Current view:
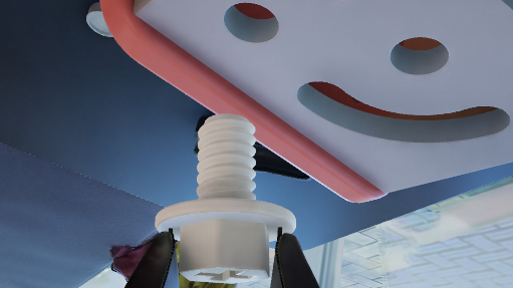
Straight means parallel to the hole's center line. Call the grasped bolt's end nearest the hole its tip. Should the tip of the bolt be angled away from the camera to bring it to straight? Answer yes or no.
yes
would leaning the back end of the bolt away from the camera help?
no
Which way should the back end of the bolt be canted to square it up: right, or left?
It should be canted left.
